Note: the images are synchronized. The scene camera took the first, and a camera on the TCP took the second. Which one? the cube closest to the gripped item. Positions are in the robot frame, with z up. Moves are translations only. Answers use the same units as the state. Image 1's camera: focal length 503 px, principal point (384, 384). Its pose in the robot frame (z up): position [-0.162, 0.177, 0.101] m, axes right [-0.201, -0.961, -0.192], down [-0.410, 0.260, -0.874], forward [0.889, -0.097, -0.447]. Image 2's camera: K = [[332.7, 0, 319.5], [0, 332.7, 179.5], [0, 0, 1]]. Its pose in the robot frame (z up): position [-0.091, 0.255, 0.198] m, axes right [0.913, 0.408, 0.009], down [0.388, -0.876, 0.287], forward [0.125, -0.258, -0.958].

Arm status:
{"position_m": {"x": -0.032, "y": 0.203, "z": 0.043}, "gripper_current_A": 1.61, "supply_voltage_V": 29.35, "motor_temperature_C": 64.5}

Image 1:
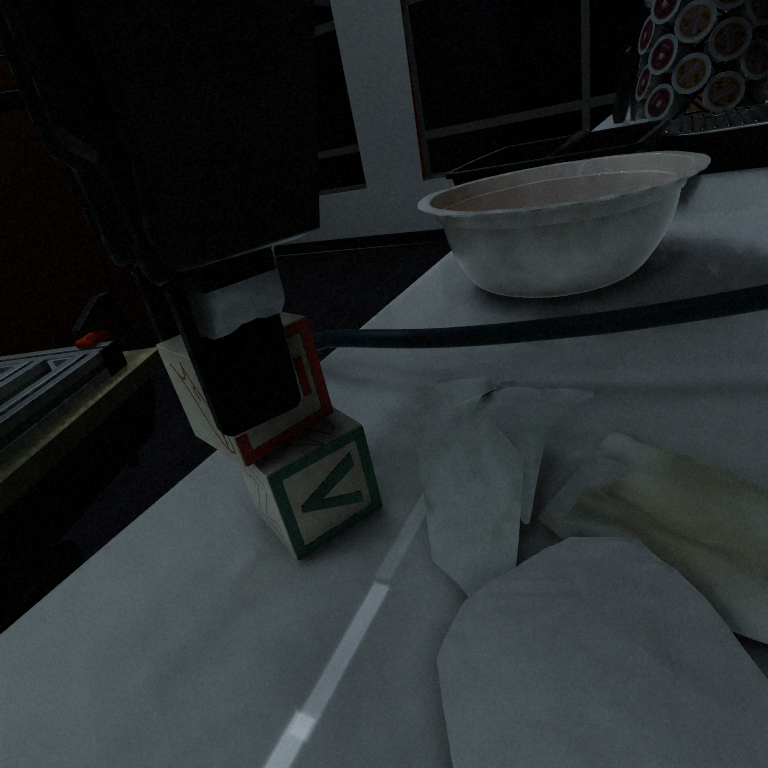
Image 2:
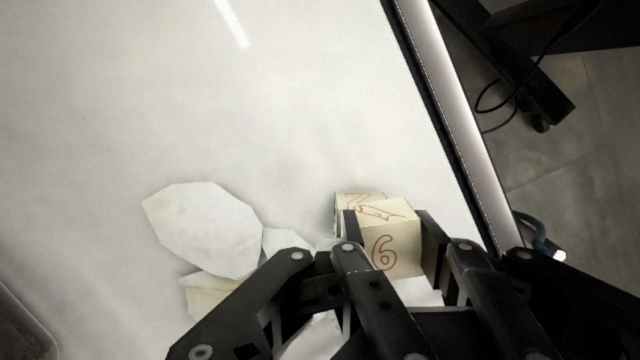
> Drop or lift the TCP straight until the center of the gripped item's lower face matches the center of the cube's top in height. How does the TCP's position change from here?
{"x": 0.000, "y": 0.000, "z": -0.002}
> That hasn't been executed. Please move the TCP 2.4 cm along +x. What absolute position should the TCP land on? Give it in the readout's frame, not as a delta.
{"x": -0.008, "y": 0.203, "z": 0.043}
